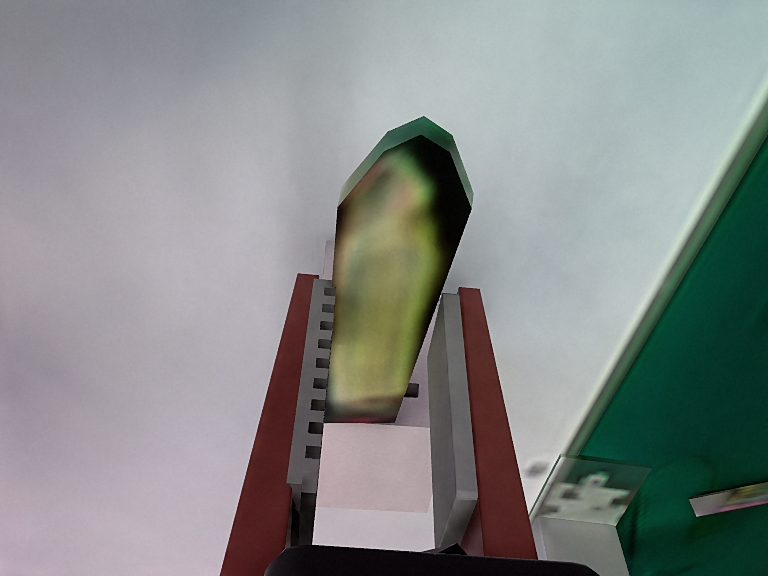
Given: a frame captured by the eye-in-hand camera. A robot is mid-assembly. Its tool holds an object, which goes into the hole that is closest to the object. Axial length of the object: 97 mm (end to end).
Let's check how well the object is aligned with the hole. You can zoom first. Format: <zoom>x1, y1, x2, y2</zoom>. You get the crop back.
<zoom>140, 170, 510, 540</zoom>
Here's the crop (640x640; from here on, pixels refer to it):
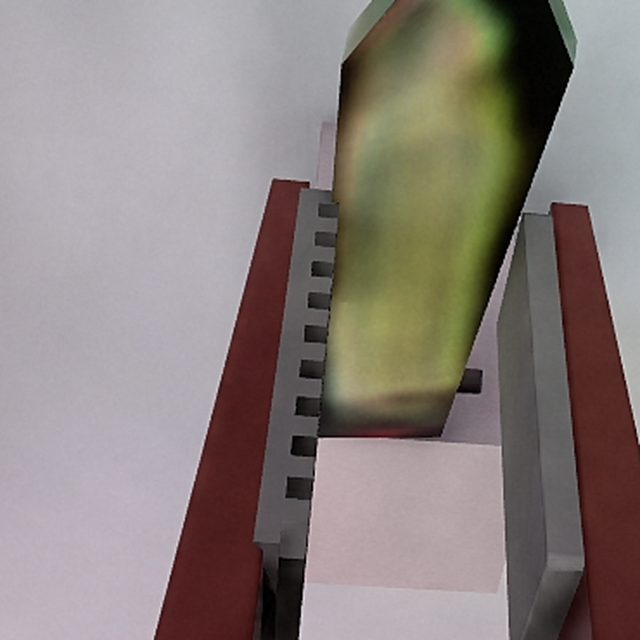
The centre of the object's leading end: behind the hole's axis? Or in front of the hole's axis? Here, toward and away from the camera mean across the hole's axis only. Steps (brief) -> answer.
Leading end at (379, 427), hole at (417, 380)
Gap along the axis ≈ 1.4 mm
Pushed straight in, it lands at (379, 433)
Its miss has a component of 58.8 px toward the viewer
Scale that way ≈ 5.21 px/mm
Offset = 58.8 / 5.21 = 11.3 mm
Answer: in front
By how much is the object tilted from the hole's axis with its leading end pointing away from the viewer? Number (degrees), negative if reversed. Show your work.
If it were straight, the object would be seen about 40° from end-on
It's seen about 23° from end-on
Its rear end leans 40 - 23 = 17° toward the viewer, so its leading end points away from the viewer
Answer: 17
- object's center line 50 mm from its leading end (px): (414, 244)
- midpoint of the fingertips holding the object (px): (421, 261)
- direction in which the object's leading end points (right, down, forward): [-0.10, 0.55, 0.83]
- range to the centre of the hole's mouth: 18.2 cm
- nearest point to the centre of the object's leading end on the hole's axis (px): (418, 373)
